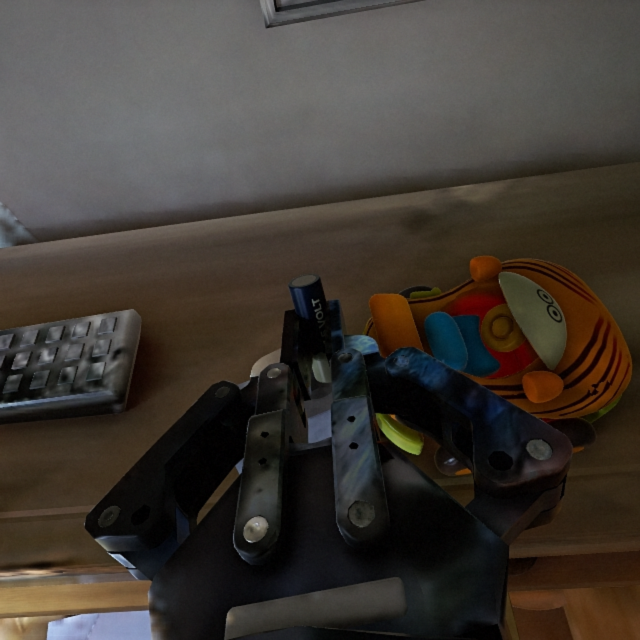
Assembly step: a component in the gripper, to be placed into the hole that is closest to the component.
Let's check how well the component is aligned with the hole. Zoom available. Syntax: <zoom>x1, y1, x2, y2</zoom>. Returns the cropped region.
<zoom>240, 310, 400, 470</zoom>
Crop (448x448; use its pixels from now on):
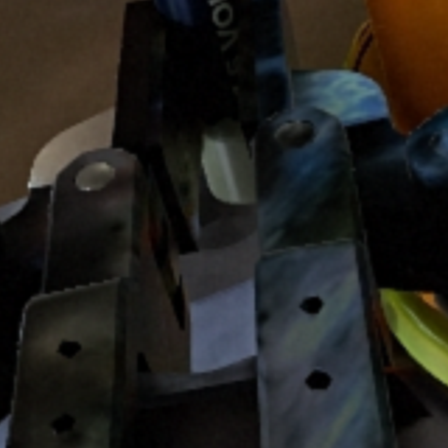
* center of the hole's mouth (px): [215, 208]
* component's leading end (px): [252, 184]
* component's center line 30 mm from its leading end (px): [210, 33]
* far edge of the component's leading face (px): [245, 163]
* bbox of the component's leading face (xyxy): [212, 160, 291, 210]
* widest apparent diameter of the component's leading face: 81 px
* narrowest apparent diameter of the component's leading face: 47 px
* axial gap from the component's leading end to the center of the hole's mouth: 2.5 mm
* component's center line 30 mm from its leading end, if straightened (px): [213, 41]
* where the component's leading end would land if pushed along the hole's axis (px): [255, 195]

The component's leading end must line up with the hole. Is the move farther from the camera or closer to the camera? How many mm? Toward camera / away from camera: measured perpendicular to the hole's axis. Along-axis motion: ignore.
closer, 0.4 mm

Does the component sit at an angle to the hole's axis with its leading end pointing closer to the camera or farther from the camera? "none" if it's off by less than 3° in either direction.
closer

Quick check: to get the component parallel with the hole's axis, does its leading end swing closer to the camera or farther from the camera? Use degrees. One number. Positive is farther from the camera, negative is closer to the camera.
5

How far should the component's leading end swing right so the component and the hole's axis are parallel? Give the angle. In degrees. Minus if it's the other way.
0
